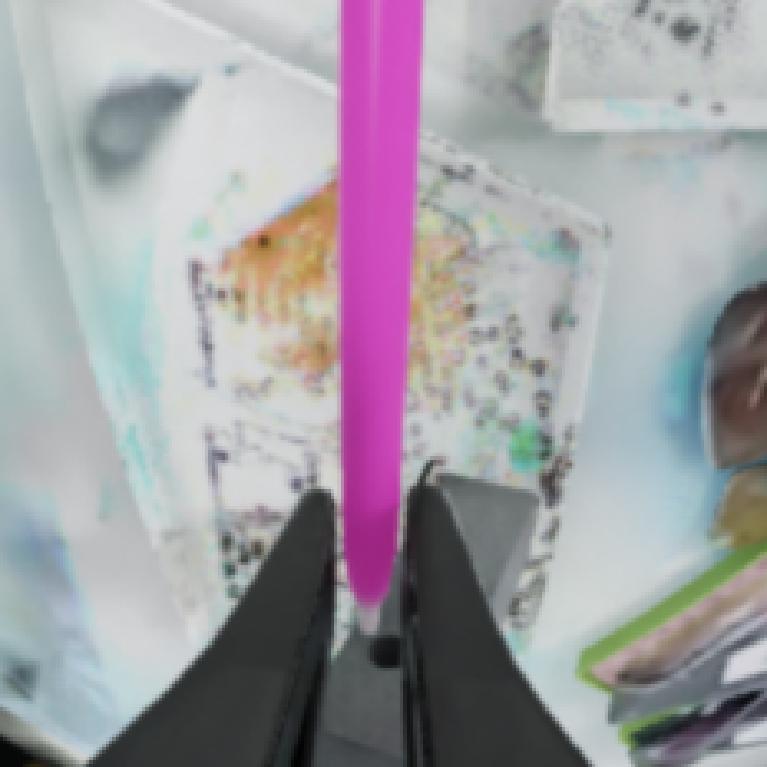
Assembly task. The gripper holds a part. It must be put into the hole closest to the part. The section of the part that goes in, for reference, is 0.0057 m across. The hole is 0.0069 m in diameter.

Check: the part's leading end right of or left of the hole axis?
left
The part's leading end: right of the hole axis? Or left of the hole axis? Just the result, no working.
left
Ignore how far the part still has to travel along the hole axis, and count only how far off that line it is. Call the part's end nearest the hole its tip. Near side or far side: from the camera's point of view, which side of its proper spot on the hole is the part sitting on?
Near side
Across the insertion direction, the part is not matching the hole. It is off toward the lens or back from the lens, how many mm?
Toward the lens, 2 mm.
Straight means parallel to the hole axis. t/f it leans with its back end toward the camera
true
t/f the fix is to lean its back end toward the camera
false
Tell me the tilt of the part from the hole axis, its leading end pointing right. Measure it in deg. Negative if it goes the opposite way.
-3
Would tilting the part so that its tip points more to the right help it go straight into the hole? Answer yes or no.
yes
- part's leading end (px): [368, 627]
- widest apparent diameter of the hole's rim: 43 px
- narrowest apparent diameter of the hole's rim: 33 px
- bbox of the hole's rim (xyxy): [367, 635, 411, 668]
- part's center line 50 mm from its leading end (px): [372, 392]
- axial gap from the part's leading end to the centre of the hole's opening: 10 mm
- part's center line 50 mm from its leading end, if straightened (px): [350, 362]
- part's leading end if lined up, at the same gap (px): [387, 617]
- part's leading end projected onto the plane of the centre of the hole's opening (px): [371, 661]
